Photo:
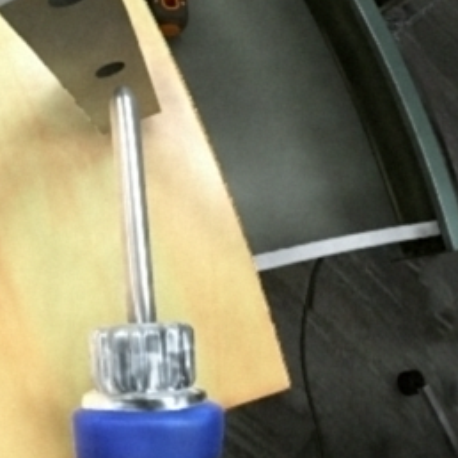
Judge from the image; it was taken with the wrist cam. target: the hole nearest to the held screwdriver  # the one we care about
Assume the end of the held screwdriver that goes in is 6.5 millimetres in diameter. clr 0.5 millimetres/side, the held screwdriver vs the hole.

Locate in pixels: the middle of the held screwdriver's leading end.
[122, 88]
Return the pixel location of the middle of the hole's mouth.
[110, 69]
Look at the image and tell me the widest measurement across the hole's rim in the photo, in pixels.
32 px
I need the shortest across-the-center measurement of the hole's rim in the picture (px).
12 px
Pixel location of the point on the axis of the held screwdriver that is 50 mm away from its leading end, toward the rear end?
[137, 292]
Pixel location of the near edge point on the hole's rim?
[107, 64]
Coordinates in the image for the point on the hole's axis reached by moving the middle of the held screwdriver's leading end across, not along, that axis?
[122, 92]
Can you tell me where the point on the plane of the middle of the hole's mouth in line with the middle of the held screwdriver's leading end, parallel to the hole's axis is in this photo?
[110, 64]
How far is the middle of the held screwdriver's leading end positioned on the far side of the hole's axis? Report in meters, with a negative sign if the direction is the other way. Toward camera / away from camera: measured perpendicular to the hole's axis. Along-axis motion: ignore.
-0.0030
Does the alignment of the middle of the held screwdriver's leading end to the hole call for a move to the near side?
no
